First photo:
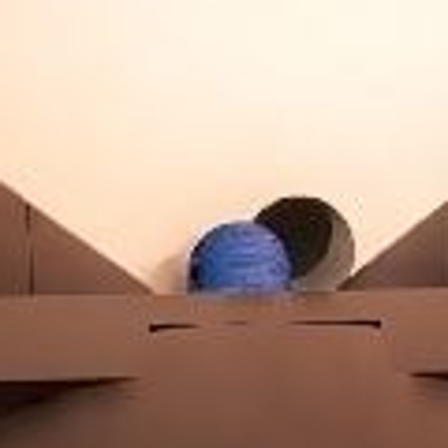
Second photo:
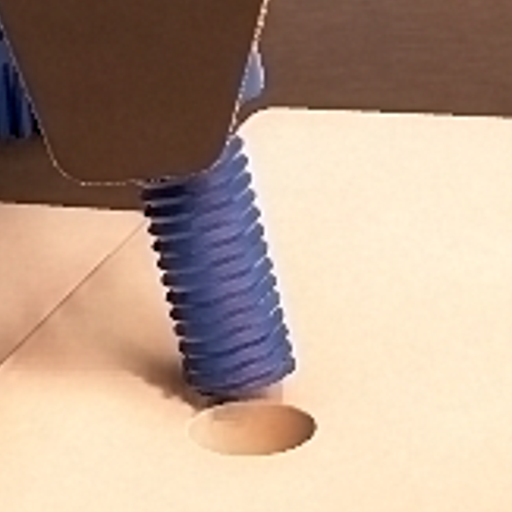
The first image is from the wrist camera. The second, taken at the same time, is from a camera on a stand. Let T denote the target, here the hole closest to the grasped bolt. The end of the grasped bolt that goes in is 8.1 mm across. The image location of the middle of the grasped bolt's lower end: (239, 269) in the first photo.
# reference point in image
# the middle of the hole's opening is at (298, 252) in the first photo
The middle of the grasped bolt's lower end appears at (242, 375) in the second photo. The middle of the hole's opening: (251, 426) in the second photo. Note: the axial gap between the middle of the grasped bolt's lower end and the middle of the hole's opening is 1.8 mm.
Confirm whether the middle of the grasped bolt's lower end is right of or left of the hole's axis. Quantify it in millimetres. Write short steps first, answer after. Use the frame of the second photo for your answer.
Leading end at (242, 375), hole at (251, 426)
Gap along the axis ≈ 1.8 mm
Pushed straight in, it lands at (242, 397)
Its miss has a component of 8.0 px left
Scale that way ≈ 13.84 px/mm
Offset = 8.0 / 13.84 = 0.6 mm
Answer: 0.6 mm left
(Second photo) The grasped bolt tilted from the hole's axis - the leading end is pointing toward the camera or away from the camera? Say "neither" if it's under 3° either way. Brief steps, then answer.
If it were straight, the grasped bolt would be seen about 66° from end-on
It's seen about 71° from end-on
Its back end leans 71 - 66 = 5° away from the camera, so its leading end points toward the camera
Answer: Toward
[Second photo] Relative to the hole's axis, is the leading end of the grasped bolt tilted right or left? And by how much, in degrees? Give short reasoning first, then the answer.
Leading end at (242, 375)
10 mm back along its center line: (210, 247)
If it were straight, that would be at (238, 247)
The difference has a component of 27.8 px left
At about 14.08 px/mm, that's 27.8 / 14.08 = 2.0 mm
Its back end leans asin(2.0 / 10) = 12° that way, so its leading end points right
Answer: 12° right
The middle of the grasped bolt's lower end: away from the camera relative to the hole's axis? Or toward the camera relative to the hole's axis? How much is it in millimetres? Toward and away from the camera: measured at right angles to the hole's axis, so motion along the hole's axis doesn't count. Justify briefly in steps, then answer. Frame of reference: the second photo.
Leading end at (242, 375), hole at (251, 426)
Gap along the axis ≈ 1.8 mm
Pushed straight in, it lands at (242, 397)
Its miss has a component of 29.3 px away from the camera
Scale that way ≈ 5.85 px/mm
Offset = 29.3 / 5.85 = 5.0 mm
Answer: 5.0 mm away
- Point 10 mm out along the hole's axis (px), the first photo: (313, 270)
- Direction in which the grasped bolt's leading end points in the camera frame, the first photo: [-0.06, -0.33, 0.94]
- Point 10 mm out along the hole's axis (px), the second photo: (247, 296)
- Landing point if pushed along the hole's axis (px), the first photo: (237, 266)
